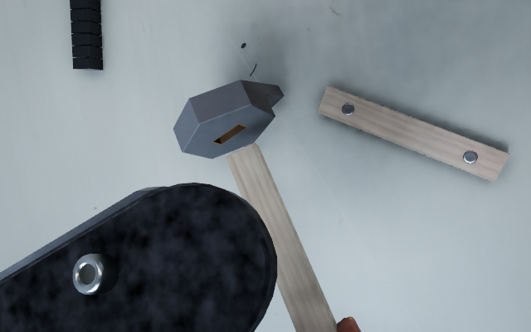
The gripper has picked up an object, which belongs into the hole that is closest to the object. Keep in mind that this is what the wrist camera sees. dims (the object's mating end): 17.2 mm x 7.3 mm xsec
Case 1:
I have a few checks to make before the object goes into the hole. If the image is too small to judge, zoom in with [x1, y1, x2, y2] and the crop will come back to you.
[120, 70, 320, 270]
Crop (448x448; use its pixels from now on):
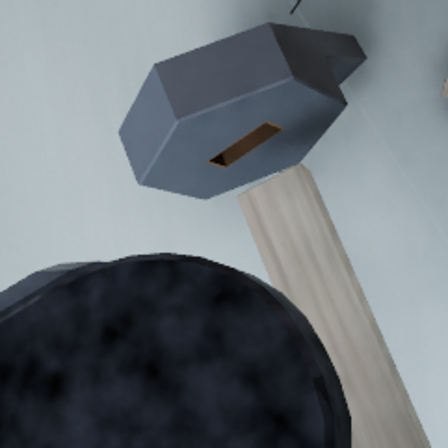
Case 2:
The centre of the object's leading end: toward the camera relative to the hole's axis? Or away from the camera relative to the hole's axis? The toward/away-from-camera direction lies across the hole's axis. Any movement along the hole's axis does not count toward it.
toward
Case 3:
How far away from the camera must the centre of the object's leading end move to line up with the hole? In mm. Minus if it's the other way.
+7
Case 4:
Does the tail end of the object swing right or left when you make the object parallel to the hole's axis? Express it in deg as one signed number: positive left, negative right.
0
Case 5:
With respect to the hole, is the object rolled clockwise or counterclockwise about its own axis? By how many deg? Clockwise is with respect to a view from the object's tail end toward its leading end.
clockwise, 11 deg
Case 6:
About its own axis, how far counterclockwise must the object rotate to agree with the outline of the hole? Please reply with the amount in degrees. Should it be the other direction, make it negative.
+11
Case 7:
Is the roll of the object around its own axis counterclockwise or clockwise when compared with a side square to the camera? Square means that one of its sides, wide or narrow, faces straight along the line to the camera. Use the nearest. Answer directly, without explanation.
counterclockwise
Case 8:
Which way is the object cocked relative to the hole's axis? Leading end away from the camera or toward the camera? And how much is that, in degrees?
0 deg
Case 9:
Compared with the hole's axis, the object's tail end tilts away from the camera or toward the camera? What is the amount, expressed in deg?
0 deg
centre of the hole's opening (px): (245, 145)
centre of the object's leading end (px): (273, 182)
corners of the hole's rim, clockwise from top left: (208, 161), (265, 122), (282, 129), (226, 166)
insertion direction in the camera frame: [-0.39, -0.86, 0.32]
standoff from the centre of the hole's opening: 15 mm
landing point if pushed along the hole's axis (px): (250, 129)
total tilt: 1 deg
